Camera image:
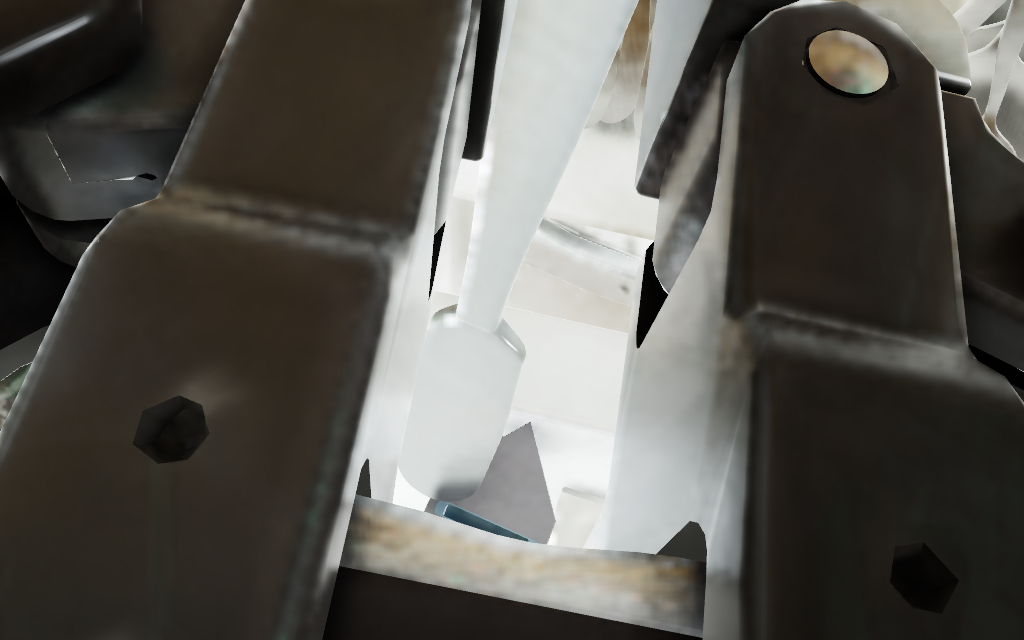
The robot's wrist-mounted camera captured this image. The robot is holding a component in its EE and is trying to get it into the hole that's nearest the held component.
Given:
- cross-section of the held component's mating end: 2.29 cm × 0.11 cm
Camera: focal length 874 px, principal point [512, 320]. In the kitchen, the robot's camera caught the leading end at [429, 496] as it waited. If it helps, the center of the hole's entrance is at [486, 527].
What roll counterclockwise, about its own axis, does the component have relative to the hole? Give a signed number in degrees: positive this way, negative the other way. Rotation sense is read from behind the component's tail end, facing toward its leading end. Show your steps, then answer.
Across its leading end, its midline runs from [415, 490] to [443, 501]
Matched to the hole, that would run from [416, 489] to [443, 502]
So it's rolled about 2° counterclockwise
=> 2

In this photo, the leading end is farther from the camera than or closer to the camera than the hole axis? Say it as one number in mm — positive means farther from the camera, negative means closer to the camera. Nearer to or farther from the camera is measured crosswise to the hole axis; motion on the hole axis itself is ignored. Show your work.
Leading end at [429, 496], hole at [486, 527]
Gap along the axis ≈ 5.8 mm
Pushed straight in, it lands at [427, 502]
Its miss has a component of 1.0 px farther from the camera
Scale that way ≈ 3.43 px/mm
Offset = 1.0 / 3.43 = 0.3 mm
=> 0.3

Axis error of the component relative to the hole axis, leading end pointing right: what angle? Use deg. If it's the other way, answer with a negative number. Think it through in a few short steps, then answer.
Leading end at [429, 496]
50 mm back along its center line: [451, 427]
If it were straight, that would be at [449, 428]
The difference has a component of 1.1 px right
At about 4.33 px/mm, that's 1.1 / 4.33 = 0.3 mm
Its tail end leans asin(0.3 / 50) = 0° that way
=> 0

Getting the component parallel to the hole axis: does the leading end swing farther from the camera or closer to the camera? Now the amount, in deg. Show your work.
If it were straight, the component would be seen about 18° from end-on
It's seen about 19° from end-on
Its tail end leans 19 - 18 = 1° farther from the camera, so its leading end points closer to the camera
=> 1° farther
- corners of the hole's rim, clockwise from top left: [447, 503], [529, 539], [524, 552], [442, 515]
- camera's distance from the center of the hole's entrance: 25.6 cm
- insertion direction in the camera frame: [-0.17, 0.48, 0.86]
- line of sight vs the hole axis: 18°
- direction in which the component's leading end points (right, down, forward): [-0.18, 0.49, 0.85]
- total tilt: 1°
